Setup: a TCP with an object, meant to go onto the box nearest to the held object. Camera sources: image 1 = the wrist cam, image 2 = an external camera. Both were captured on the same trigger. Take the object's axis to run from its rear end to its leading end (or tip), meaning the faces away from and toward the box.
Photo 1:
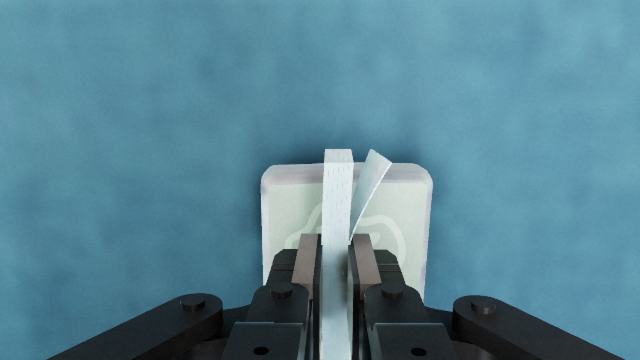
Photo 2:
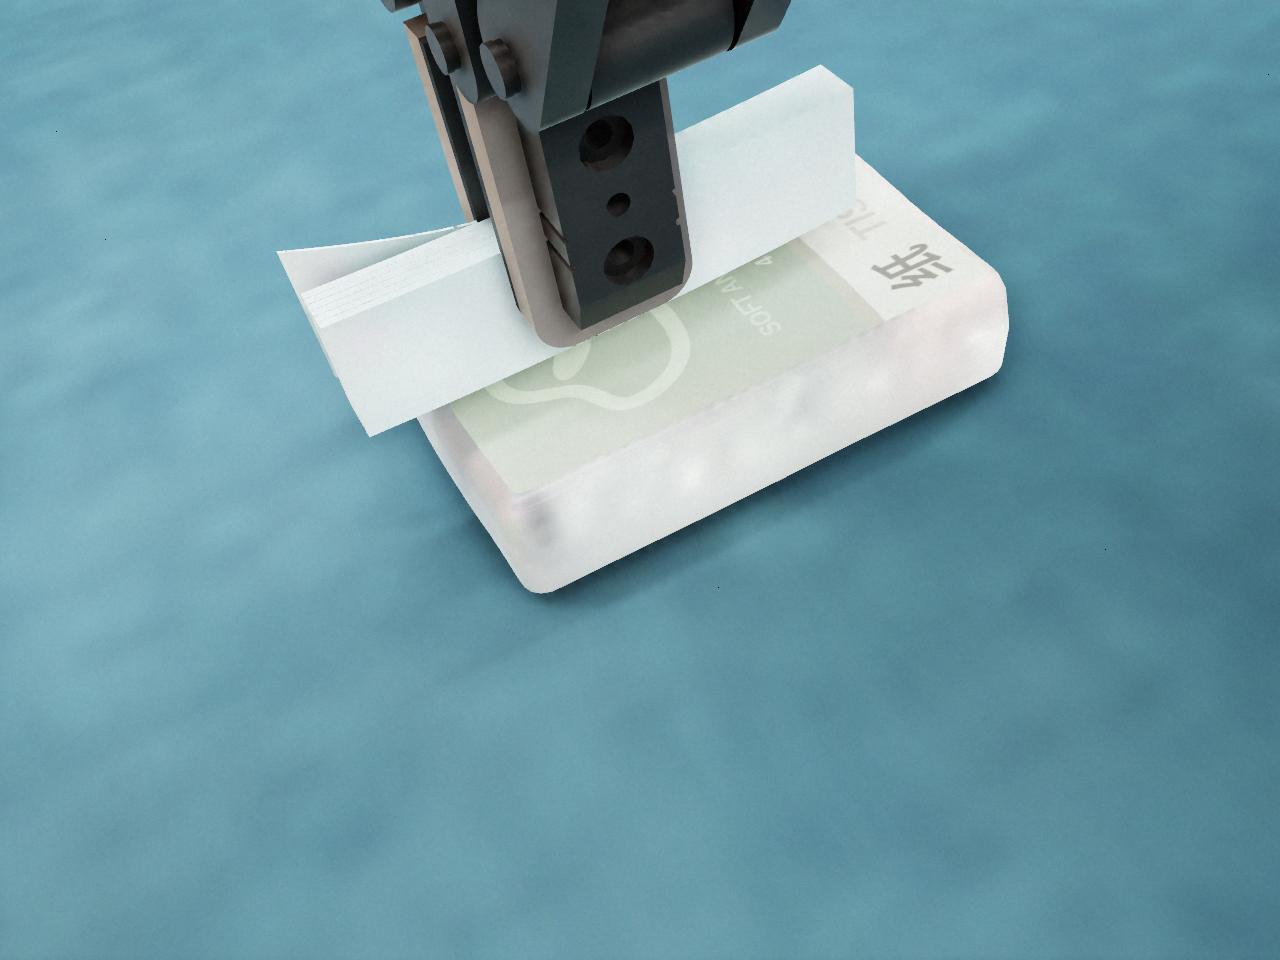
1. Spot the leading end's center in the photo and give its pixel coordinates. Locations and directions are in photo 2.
(606, 297)
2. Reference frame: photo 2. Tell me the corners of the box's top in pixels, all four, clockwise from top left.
(375, 293), (800, 114), (1001, 265), (506, 498)
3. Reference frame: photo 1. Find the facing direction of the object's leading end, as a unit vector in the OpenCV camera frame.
[0.01, -0.25, 0.97]
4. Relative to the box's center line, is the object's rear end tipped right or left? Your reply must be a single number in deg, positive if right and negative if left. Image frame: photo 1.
-1
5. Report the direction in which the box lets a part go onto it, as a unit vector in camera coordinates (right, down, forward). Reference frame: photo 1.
[-0.01, -0.27, 0.96]
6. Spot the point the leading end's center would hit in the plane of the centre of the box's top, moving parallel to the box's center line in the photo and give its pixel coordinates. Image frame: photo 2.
(610, 316)
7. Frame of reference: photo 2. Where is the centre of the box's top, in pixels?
(674, 279)
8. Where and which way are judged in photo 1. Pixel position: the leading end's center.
(341, 264)
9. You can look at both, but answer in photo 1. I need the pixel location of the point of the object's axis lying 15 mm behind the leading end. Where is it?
(343, 285)
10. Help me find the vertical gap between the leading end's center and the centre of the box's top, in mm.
3.4 mm
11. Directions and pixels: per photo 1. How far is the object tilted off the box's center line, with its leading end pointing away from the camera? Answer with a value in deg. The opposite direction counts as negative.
+1
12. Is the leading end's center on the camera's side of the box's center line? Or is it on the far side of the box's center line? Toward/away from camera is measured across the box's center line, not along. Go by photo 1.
Camera's side
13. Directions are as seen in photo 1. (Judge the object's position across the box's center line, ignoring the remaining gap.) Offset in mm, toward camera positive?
11.1 mm
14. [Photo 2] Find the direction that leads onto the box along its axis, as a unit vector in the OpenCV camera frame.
[0.15, 0.68, 0.72]
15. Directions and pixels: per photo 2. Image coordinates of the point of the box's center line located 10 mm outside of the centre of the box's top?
(665, 221)
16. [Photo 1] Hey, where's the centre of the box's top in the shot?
(346, 290)
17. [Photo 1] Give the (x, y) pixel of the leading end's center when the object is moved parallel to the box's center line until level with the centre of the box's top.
(341, 259)
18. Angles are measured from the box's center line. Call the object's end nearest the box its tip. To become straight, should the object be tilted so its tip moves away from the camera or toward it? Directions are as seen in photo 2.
It should be tilted so its tip moves toward the camera.
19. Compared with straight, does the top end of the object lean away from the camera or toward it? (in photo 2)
toward
